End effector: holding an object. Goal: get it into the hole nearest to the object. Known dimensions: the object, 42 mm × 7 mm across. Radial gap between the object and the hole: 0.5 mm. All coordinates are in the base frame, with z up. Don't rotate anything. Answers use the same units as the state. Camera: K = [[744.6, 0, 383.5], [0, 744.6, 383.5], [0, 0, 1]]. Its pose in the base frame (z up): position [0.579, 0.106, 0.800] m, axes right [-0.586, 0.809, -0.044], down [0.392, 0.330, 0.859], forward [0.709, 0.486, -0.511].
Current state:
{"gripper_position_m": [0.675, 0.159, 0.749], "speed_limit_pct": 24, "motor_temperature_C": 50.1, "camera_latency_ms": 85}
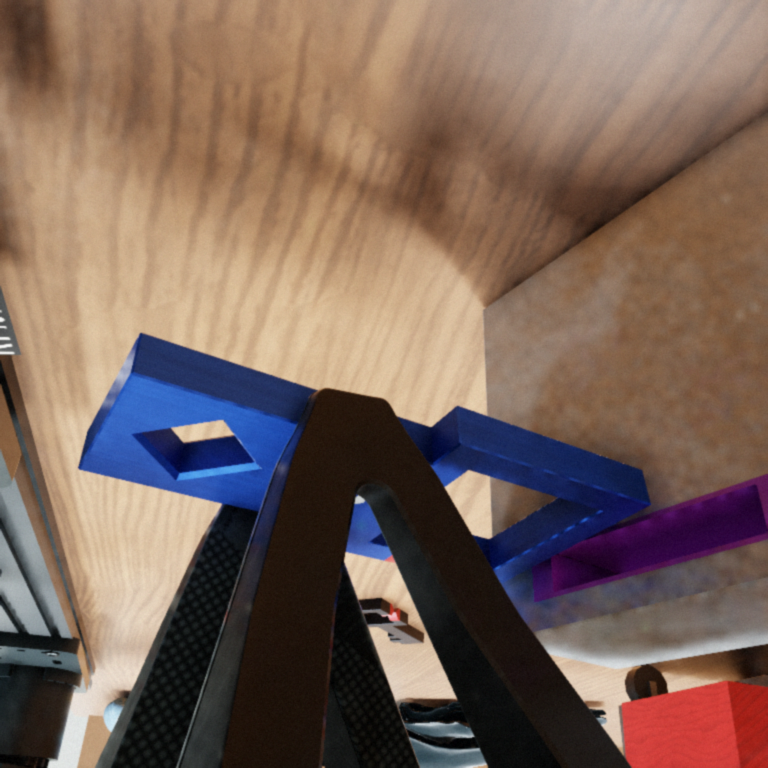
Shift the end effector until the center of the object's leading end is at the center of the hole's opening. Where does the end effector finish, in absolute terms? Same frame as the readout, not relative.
[0.659, 0.161, 0.755]
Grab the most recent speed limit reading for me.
24%
